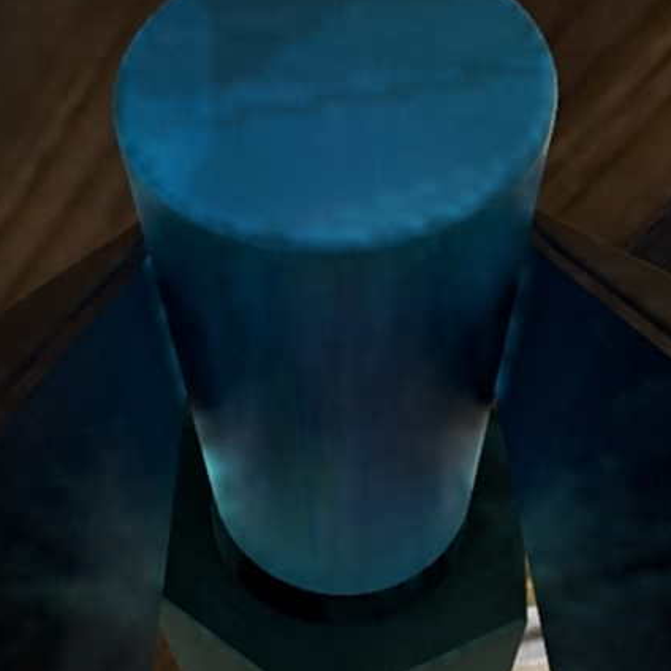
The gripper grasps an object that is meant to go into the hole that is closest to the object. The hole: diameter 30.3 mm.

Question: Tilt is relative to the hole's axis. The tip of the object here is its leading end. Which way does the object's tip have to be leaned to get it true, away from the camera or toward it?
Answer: Toward
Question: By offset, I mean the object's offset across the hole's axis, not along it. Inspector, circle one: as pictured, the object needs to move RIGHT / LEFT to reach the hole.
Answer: Left
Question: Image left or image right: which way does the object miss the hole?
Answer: Image right
